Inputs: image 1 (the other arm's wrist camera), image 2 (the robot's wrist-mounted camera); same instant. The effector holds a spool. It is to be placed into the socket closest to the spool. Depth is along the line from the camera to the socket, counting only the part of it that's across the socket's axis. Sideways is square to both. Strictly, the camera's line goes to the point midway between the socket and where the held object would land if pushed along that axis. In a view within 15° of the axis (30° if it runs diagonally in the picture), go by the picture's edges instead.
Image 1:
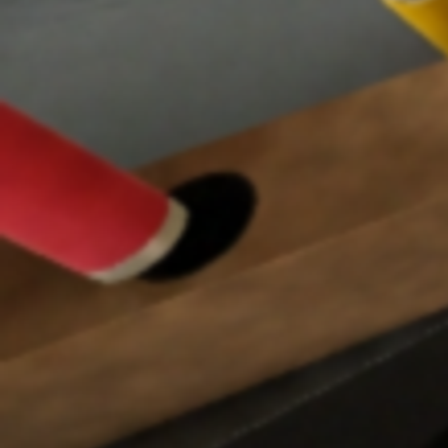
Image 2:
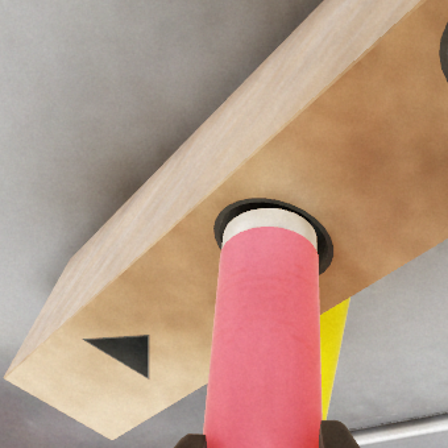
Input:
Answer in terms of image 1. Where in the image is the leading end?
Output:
(142, 242)
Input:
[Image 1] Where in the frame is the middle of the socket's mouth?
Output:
(192, 225)
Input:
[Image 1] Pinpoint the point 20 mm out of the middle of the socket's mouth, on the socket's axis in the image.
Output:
(117, 187)
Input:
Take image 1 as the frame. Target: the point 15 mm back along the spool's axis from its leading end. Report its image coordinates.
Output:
(76, 207)
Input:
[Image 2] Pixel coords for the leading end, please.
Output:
(269, 238)
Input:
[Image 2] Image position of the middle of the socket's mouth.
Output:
(272, 242)
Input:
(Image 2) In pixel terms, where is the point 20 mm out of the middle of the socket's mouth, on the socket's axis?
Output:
(246, 328)
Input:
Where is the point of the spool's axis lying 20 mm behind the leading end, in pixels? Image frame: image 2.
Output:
(266, 332)
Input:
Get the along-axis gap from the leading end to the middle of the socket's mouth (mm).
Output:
5
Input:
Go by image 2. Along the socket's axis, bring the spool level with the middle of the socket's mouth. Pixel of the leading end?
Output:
(275, 220)
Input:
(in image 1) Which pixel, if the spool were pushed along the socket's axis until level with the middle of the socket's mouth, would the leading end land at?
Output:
(159, 250)
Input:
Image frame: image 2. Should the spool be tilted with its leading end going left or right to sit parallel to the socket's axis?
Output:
Right
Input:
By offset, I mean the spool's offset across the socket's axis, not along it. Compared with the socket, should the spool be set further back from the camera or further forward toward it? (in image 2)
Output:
Further back
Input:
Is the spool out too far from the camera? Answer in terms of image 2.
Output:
No
